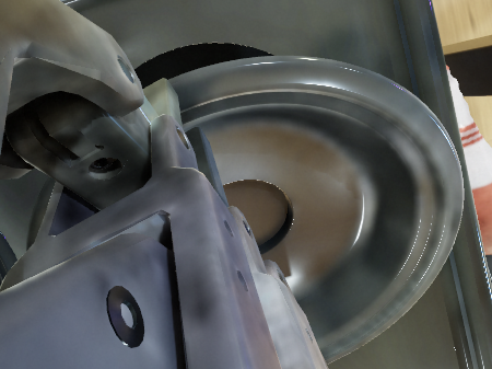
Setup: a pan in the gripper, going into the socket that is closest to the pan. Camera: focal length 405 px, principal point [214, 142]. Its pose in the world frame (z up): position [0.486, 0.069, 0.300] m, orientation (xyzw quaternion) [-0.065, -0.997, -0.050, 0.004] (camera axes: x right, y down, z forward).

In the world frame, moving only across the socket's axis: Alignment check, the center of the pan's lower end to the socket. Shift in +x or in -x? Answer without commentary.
+x

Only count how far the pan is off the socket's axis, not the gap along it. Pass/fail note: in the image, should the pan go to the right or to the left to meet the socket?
To the left

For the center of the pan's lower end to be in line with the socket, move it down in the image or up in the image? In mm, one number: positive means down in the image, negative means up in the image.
-8

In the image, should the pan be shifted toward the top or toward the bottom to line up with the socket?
Toward the top

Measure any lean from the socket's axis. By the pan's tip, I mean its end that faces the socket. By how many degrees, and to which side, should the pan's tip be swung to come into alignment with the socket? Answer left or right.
9 degrees, right

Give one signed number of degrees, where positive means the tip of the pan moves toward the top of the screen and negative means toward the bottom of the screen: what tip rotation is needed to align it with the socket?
-26

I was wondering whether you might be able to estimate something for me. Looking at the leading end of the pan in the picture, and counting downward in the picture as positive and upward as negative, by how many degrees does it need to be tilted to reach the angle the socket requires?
+26°

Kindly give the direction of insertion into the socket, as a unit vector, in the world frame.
[0.00, 0.00, -1.00]

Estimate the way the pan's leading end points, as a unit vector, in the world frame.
[0.09, -0.45, -0.89]

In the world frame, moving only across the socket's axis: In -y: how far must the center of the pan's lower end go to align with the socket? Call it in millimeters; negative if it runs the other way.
+9
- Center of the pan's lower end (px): [240, 215]
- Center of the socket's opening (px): [215, 179]
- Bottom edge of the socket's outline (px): [215, 309]
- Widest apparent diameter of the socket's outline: 271 px
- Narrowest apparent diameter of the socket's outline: 264 px
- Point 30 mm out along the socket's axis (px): [216, 190]
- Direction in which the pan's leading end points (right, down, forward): [-0.16, -0.52, 0.84]
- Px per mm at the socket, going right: 1.6
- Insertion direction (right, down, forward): [-0.01, -0.10, 0.99]
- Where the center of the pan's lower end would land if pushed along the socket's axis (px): [233, 192]
